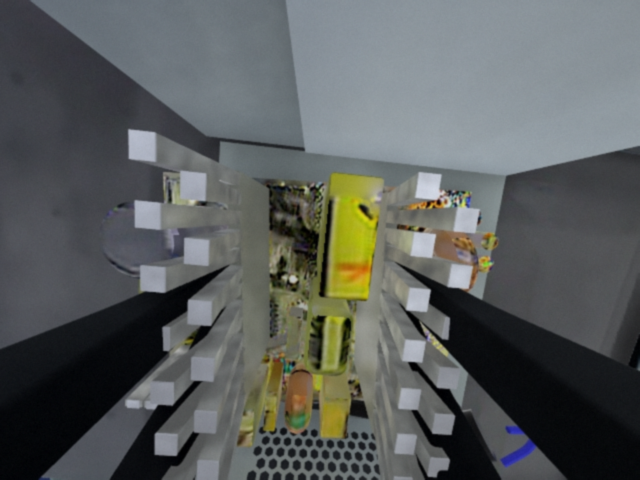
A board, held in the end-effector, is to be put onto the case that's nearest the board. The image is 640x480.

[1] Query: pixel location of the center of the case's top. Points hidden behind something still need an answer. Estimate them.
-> (350, 297)

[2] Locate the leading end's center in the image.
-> (314, 298)

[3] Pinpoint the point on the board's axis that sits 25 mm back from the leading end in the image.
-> (313, 327)

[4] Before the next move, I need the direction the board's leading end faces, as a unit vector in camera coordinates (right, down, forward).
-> [-0.02, -0.12, 0.99]

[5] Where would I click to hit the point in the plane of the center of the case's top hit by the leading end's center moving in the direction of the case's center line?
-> (314, 294)

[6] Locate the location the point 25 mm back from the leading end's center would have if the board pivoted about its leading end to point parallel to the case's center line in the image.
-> (314, 326)

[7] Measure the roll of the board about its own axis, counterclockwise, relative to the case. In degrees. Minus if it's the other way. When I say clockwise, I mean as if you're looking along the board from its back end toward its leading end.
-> 2.6

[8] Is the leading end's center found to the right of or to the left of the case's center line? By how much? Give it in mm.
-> 18 mm left

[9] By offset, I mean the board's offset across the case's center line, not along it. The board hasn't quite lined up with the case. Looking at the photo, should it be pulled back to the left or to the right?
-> It should be pulled back to the right.

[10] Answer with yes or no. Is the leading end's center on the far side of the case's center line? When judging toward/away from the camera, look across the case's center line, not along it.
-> no

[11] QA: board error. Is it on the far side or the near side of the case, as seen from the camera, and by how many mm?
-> Near side, 6 mm

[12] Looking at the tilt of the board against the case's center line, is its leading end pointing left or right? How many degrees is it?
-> 0.6 degrees right

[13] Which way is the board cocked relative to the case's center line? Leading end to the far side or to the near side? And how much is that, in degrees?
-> 0.7 degrees to the near side
